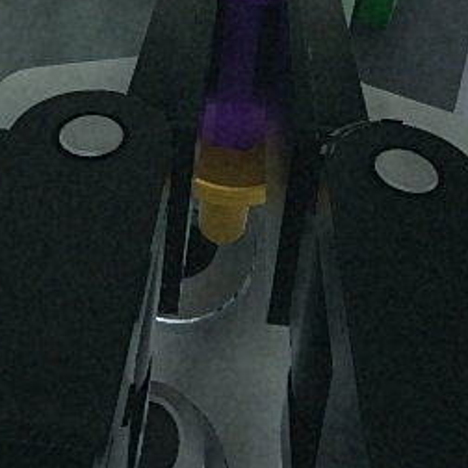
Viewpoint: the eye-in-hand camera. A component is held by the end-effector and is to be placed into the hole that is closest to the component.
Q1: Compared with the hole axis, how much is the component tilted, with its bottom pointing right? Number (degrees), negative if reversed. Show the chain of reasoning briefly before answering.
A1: Bottom at [220, 231]
30 mm back along its center line: [235, 109]
If it were straight, that would be at [230, 120]
The difference has a component of 4.4 px right
At about 6.79 px/mm, that's 4.4 / 6.79 = 0.6 mm
Its rear end leans asin(0.6 / 30) = 1° that way, so its bottom points left
Final answer: -1
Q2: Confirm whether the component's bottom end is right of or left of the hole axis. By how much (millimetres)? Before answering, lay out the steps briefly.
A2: Bottom at [220, 231], hole at [181, 241]
Gap along the axis ≈ 4.3 mm
Pushed straight in, it lands at [219, 245]
Its miss has a component of 38.2 px right
Scale that way ≈ 5.78 px/mm
Offset = 38.2 / 5.78 = 6.6 mm
Final answer: right, 6.6 mm
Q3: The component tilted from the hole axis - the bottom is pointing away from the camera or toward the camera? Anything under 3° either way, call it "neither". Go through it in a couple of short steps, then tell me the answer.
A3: If it were straight, the component would be seen about 29° from end-on
It's seen about 33° from end-on
Its rear end leans 33 - 29 = 4° away from the camera, so its bottom points toward the camera
Final answer: toward
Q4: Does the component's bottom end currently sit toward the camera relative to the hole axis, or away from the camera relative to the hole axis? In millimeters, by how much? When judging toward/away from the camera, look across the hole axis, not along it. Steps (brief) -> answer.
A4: Bottom at [220, 231], hole at [181, 241]
Gap along the axis ≈ 4.3 mm
Pushed straight in, it lands at [219, 245]
Its miss has a component of 1.9 px toward the camera
Scale that way ≈ 5.72 px/mm
Offset = 1.9 / 5.72 = 0.3 mm
Final answer: toward, 0.3 mm
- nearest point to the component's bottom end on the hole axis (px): [181, 227]
